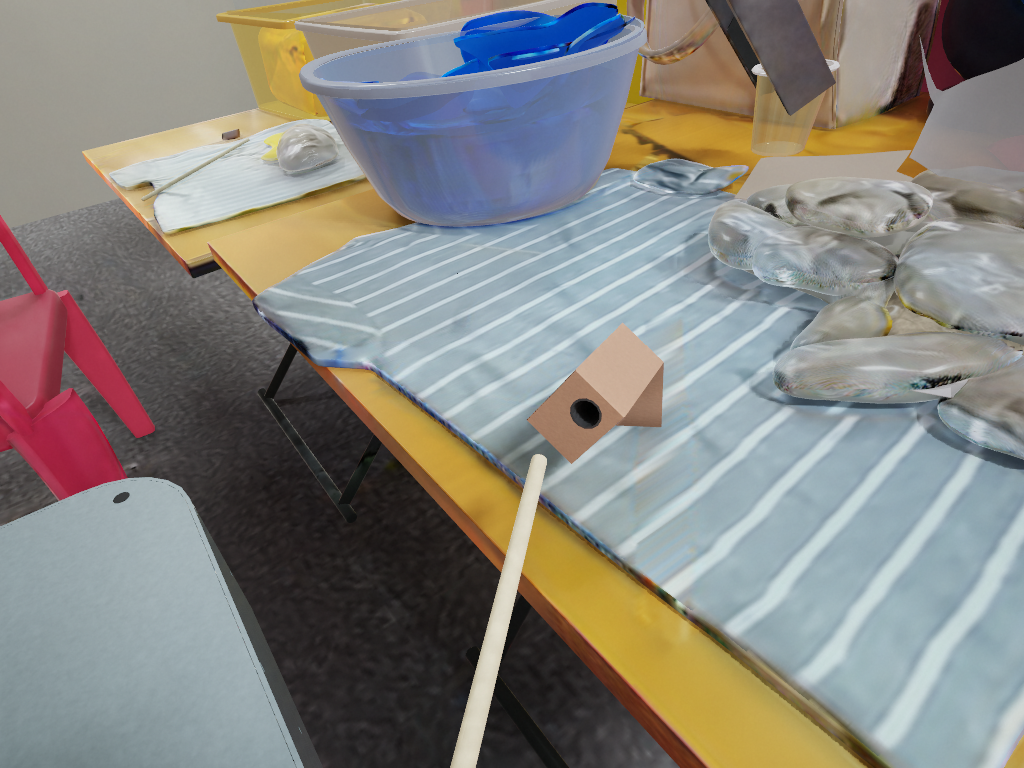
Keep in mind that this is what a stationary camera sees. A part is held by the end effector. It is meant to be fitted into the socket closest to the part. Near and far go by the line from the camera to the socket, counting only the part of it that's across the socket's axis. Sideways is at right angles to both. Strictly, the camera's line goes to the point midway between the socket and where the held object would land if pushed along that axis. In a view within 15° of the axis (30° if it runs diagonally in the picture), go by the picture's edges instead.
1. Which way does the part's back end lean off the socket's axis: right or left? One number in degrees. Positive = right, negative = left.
18
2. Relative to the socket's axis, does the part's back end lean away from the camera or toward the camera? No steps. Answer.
away
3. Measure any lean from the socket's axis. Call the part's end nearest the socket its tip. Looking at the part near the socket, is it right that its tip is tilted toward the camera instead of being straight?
Yes
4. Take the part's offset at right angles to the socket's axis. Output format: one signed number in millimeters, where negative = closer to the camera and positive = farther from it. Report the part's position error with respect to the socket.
10
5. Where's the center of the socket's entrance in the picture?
[585, 413]
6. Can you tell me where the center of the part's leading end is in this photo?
[539, 457]
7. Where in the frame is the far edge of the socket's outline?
[577, 422]
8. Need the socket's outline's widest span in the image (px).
29 px
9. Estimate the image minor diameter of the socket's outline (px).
24 px
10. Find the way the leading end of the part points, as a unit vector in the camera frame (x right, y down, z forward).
[0.20, -0.58, 0.79]
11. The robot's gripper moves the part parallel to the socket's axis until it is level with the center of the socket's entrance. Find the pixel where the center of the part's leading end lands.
[564, 429]
